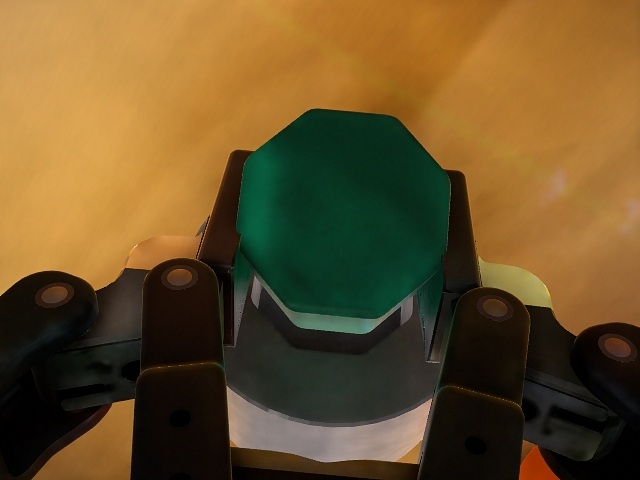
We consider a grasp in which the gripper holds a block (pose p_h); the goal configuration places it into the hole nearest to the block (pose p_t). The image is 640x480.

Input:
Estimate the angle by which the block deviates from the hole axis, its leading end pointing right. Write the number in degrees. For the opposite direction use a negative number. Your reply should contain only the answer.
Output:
0
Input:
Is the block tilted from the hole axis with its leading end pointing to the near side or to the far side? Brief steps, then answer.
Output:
If it were straight, the block would be seen about 33° from end-on
It's seen about 11° from end-on
Its back end leans 33 - 11 = 22° to the near side, so its leading end points to the far side
=> far side
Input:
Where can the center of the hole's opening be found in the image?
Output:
(334, 279)
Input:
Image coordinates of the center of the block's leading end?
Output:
(339, 248)
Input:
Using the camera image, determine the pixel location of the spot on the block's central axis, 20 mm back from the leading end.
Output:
(341, 230)
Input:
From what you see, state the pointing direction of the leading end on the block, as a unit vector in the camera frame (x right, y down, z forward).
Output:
[0.01, 0.20, 0.98]
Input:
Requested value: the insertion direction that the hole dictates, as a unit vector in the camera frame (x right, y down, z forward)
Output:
[-0.05, 0.54, 0.84]
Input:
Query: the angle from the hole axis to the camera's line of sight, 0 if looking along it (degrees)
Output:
30
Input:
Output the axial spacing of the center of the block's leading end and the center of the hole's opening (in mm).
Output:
14.0
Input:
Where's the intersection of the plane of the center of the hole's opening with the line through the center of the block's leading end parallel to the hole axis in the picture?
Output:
(335, 279)
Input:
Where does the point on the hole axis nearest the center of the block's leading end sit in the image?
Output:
(337, 248)
